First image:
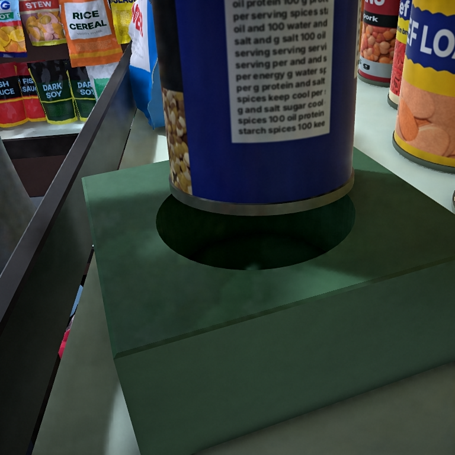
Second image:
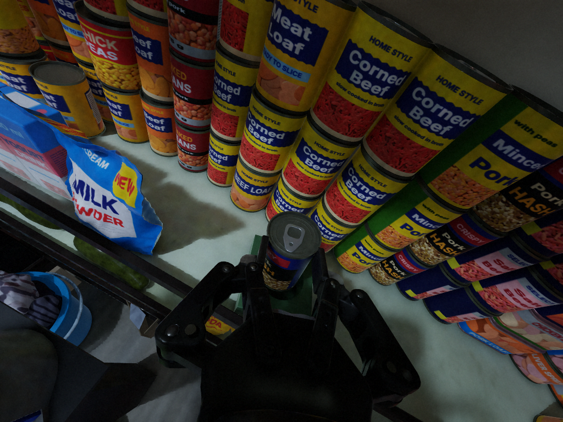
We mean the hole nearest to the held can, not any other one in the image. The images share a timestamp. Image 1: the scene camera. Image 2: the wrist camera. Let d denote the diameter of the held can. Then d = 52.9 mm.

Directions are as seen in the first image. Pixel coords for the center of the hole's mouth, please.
(254, 209)

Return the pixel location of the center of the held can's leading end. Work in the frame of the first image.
(260, 179)

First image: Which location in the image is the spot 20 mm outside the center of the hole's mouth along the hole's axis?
(251, 143)

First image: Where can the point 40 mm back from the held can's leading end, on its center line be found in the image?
(256, 31)

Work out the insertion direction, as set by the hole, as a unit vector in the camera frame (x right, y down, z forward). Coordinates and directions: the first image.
[0.07, 0.84, 0.54]

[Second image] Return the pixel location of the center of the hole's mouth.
(282, 276)

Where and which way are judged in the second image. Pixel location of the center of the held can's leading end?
(279, 269)

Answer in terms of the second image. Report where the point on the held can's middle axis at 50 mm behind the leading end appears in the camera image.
(287, 249)

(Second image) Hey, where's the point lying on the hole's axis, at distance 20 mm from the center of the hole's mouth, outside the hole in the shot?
(287, 270)

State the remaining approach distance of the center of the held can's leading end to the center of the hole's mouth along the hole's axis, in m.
0.005 m

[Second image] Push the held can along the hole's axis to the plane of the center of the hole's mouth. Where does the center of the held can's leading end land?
(277, 271)

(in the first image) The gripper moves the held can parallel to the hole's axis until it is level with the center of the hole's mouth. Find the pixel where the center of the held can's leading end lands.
(260, 194)

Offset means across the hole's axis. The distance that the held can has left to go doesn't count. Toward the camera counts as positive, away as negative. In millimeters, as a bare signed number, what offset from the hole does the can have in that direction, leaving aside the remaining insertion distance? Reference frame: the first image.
-8

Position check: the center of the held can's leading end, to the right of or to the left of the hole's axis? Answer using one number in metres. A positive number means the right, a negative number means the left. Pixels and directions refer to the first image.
0.002

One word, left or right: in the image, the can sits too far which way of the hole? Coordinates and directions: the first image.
right

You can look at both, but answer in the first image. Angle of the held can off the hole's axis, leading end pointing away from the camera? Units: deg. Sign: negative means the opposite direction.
-7.5

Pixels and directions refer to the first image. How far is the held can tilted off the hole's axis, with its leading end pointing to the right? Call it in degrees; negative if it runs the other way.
-0.6

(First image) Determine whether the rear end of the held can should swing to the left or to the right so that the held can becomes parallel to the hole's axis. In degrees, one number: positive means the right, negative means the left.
-0.6
